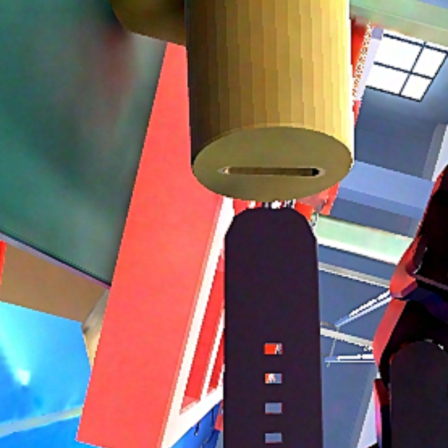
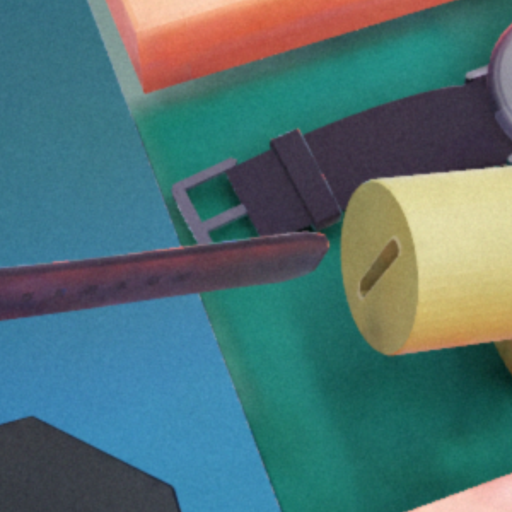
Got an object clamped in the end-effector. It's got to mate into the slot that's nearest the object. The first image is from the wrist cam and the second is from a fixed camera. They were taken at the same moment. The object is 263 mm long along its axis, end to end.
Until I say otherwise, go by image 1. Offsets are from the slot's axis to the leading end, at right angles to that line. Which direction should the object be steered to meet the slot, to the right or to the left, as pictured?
It should be steered to the right.
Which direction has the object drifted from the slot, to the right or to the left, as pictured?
It has drifted to the left.
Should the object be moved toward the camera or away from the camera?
away from the camera
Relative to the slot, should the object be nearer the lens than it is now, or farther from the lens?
Farther
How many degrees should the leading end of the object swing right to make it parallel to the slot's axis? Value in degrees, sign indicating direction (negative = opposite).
-0.3
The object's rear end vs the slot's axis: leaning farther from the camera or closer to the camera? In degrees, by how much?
closer, 1.6°
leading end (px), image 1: (269, 209)
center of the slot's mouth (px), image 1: (272, 171)
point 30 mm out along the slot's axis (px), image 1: (277, 303)
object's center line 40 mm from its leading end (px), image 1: (276, 394)
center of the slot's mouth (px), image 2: (377, 268)
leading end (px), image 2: (321, 254)
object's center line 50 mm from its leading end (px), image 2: (86, 275)
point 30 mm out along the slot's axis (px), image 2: (243, 283)
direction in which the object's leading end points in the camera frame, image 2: [0.93, -0.09, 0.37]
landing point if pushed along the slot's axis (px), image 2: (367, 249)
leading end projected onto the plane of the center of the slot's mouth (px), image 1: (267, 159)
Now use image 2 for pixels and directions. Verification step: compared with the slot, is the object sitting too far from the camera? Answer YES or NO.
YES
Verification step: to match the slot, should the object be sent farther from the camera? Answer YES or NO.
NO
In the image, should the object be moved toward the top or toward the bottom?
Bottom
